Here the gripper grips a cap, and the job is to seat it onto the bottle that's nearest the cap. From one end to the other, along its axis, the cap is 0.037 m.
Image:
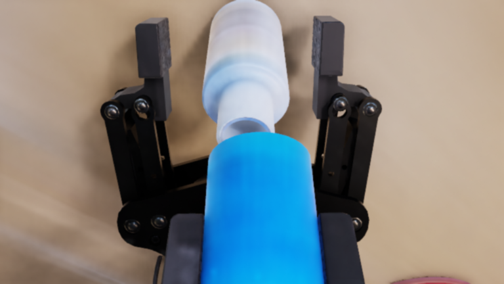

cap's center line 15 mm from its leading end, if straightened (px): (260,210)
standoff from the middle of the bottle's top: 10.4 mm
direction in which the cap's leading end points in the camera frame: [-0.01, -0.80, 0.61]
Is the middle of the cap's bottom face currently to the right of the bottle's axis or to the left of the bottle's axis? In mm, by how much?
3.5 mm right
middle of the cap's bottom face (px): (259,163)
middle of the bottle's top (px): (245,137)
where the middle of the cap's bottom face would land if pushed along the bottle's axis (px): (258,136)
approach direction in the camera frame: [-0.01, -0.67, 0.74]
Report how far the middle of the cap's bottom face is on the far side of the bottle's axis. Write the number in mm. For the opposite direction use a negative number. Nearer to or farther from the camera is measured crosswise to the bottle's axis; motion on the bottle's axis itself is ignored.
-0.2
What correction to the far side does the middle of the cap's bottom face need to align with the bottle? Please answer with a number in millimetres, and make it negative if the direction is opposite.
0.2
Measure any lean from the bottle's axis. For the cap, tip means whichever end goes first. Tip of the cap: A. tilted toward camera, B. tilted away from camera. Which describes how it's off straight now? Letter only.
A
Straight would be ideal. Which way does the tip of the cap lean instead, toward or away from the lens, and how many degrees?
Toward the lens, 10°
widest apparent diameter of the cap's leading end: 102 px
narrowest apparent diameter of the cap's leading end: 58 px
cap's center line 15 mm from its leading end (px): (260,217)
